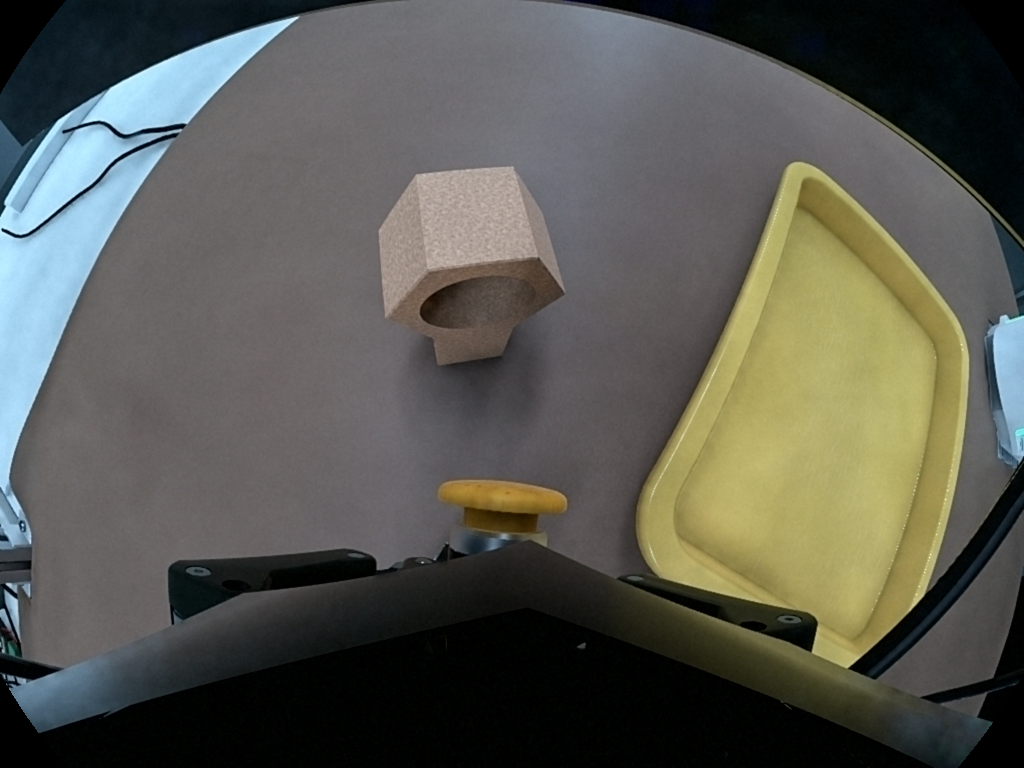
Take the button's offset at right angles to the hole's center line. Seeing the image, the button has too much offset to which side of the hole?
The left
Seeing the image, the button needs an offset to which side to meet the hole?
The right
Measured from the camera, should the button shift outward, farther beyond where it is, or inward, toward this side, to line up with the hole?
Outward
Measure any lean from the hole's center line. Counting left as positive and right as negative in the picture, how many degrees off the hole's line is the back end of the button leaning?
17°
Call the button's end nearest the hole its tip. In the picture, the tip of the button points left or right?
right
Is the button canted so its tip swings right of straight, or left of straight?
Right
